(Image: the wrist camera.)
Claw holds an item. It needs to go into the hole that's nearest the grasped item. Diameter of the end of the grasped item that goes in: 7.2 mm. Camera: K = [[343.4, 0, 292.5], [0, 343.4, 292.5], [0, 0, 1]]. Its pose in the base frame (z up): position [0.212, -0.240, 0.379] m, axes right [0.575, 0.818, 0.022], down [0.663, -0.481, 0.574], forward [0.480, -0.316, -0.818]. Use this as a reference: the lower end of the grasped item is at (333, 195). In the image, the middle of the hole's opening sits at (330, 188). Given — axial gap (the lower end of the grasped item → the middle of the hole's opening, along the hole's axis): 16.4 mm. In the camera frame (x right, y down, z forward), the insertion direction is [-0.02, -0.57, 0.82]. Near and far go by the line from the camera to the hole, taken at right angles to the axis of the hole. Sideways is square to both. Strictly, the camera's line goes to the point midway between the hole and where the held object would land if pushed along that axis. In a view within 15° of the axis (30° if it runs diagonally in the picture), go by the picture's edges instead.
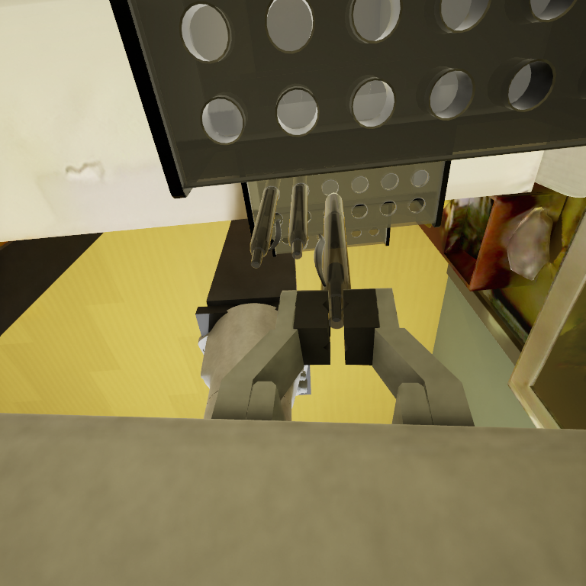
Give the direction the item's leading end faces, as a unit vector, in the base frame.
[0.13, 0.05, -0.99]

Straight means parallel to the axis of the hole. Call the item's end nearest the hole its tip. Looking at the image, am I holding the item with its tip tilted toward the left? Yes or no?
No

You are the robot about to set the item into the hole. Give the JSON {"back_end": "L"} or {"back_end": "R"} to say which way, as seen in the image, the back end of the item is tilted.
{"back_end": "L"}

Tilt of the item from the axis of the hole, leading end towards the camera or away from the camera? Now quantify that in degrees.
Away, 7°

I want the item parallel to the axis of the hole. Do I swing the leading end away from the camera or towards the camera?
Towards

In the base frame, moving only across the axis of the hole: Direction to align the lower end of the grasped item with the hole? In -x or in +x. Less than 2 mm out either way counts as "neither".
neither

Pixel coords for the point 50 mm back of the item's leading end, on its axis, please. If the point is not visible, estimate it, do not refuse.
(334, 220)

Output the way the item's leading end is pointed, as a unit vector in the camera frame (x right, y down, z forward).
[0.10, -0.51, 0.86]

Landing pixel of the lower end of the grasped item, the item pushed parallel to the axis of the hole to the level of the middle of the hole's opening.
(330, 187)

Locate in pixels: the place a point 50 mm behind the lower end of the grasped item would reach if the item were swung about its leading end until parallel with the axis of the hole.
(344, 227)
